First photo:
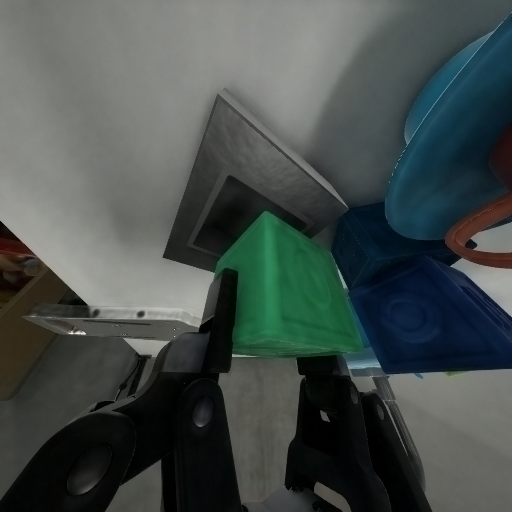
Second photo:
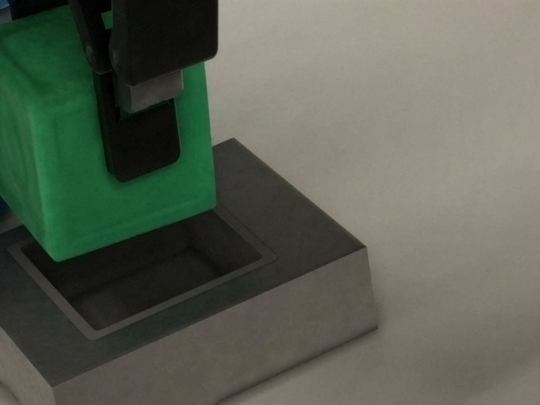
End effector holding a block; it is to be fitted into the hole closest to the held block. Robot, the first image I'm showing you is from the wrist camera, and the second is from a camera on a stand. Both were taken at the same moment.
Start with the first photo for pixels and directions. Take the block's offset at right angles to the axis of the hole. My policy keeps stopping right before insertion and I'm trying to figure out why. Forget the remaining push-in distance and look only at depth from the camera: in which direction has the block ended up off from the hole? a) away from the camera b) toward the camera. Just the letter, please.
a
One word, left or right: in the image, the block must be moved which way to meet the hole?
left
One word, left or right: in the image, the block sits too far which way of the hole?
right
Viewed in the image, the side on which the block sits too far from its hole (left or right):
Right
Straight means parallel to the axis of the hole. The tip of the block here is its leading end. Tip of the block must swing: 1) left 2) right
1
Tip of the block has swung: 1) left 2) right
2
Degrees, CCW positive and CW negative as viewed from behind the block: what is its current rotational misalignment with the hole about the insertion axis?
-2°
